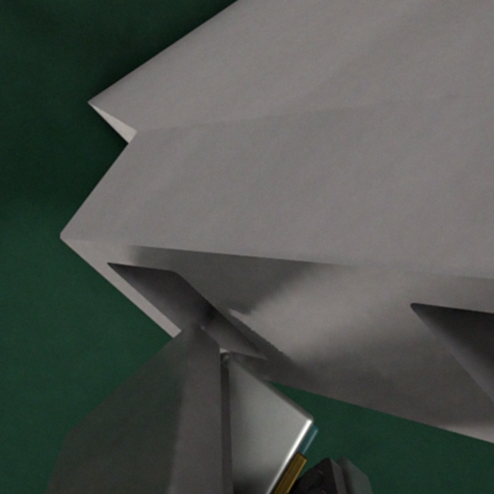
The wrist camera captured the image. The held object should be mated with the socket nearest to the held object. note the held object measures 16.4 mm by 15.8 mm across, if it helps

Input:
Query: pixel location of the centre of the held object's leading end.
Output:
(254, 390)
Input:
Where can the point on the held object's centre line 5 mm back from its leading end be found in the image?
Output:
(234, 422)
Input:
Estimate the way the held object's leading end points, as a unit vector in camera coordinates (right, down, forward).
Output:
[0.53, -0.78, 0.33]
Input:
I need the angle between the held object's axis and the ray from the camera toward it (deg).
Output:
76°
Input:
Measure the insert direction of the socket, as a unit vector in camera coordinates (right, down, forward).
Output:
[0.53, -0.79, 0.31]
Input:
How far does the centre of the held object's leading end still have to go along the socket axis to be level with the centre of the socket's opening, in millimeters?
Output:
4 mm
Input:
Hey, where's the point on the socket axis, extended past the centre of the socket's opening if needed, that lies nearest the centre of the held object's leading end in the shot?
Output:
(169, 334)
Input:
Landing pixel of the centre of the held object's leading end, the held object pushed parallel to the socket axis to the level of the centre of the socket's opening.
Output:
(270, 364)
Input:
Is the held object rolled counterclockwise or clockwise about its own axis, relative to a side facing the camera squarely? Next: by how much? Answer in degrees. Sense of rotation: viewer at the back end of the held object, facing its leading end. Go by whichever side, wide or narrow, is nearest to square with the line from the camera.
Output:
Clockwise, 17°
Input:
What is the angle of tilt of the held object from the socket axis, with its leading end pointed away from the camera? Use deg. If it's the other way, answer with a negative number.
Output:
1
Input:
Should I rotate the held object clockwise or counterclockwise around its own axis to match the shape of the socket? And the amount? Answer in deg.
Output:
Clockwise, 20°
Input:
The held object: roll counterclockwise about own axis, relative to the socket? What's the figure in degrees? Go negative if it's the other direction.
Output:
20
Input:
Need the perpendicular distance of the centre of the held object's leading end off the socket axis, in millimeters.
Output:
13 mm
